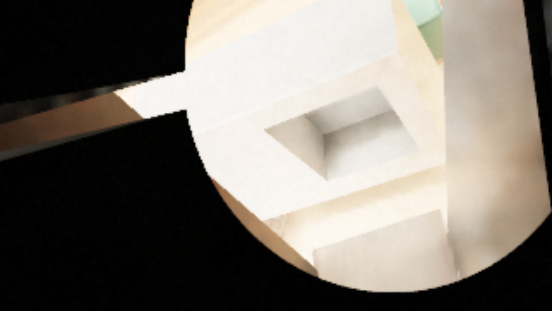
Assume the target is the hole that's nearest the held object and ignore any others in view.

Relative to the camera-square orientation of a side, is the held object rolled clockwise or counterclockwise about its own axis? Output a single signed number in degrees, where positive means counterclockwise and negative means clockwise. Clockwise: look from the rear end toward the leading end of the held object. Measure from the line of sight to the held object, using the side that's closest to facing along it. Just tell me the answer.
13
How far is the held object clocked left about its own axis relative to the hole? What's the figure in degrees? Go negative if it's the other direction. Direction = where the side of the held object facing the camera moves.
-5
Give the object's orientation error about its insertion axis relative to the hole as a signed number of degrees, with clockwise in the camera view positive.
5°
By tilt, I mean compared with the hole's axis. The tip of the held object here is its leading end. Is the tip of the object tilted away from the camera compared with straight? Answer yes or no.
yes
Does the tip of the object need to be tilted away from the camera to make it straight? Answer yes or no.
no
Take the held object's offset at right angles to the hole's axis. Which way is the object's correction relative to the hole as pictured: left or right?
Left
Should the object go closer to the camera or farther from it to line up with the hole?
Farther
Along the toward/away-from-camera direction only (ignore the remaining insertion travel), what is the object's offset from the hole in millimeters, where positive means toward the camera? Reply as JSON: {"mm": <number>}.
{"mm": 5.7}
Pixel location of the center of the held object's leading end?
x=393, y=251
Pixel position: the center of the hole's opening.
x=348, y=140
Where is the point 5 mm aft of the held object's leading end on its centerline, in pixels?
x=397, y=269
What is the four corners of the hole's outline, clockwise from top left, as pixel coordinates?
x=262, y=129, x=377, y=84, x=421, y=150, x=327, y=181
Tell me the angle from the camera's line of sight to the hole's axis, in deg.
56°
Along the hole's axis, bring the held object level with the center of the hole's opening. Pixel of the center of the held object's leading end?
x=375, y=125
